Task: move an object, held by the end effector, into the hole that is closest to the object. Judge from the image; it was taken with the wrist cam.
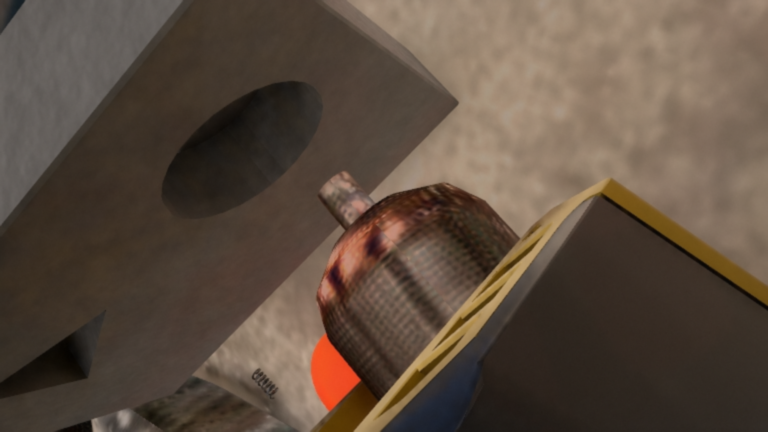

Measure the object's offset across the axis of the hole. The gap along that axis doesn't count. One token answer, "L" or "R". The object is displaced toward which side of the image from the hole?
R
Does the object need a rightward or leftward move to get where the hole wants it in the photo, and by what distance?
Leftward, 8.0 mm
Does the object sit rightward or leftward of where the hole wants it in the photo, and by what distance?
Rightward, 8.0 mm
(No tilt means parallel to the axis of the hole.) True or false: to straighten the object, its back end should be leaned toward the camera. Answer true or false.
true
